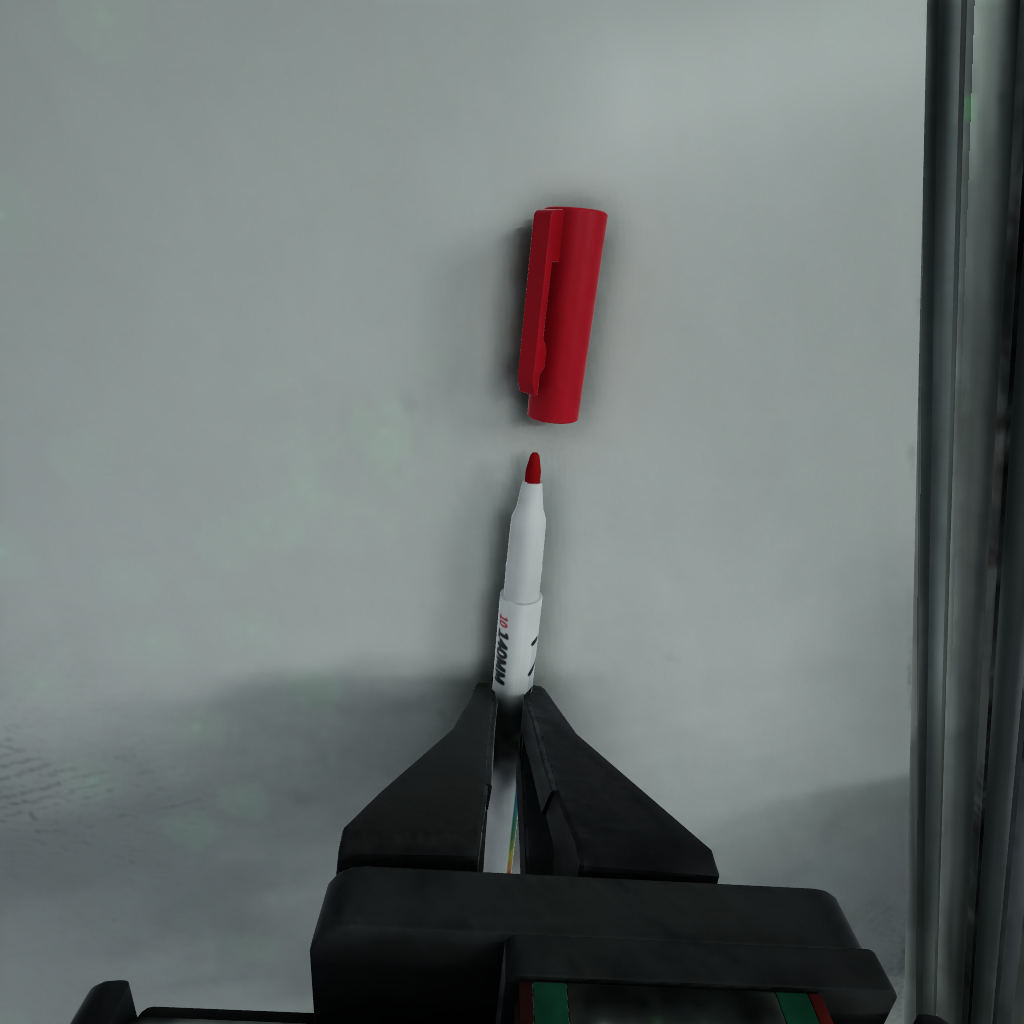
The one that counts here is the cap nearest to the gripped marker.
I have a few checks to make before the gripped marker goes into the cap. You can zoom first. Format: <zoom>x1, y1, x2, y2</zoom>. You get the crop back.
<zoom>420, 390, 630, 600</zoom>
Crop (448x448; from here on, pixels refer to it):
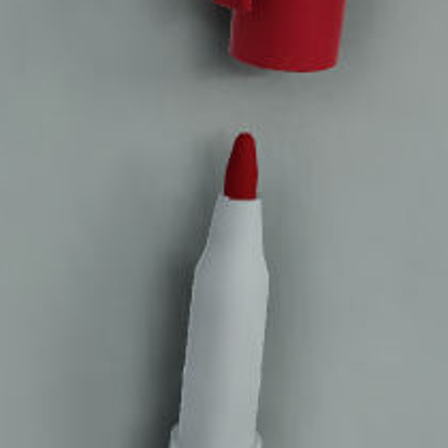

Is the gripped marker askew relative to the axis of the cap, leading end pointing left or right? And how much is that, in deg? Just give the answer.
left, 0.2°

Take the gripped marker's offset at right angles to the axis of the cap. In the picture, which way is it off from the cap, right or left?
left

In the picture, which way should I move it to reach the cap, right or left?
right

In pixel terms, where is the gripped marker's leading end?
[245, 132]

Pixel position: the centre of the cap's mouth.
[283, 58]

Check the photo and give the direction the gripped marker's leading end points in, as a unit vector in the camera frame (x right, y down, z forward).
[0.08, -0.93, -0.37]

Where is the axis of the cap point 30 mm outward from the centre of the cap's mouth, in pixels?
[253, 327]

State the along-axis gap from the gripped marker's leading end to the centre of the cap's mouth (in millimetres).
8 mm

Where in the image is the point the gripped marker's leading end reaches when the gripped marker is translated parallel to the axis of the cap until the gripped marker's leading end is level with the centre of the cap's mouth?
[253, 59]

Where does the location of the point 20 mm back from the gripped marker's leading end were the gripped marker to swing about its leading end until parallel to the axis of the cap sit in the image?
[227, 310]
